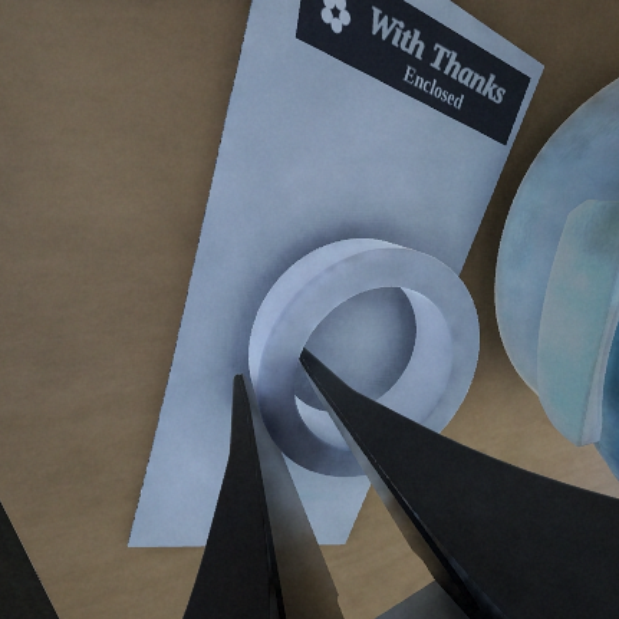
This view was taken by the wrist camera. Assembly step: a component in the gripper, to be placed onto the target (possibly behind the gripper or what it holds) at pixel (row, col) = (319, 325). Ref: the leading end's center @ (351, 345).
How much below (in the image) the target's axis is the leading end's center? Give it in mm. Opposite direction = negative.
8.0
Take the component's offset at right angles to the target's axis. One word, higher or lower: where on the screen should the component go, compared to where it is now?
higher
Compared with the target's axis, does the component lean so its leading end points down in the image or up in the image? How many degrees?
0°
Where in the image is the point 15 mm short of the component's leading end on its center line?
(367, 362)
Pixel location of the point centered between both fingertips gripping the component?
(267, 365)
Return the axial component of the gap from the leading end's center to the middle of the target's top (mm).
8.7
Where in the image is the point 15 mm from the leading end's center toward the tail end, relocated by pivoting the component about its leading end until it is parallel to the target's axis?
(366, 362)
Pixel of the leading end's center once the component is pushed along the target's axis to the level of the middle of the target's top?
(343, 337)
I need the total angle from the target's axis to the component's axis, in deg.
1
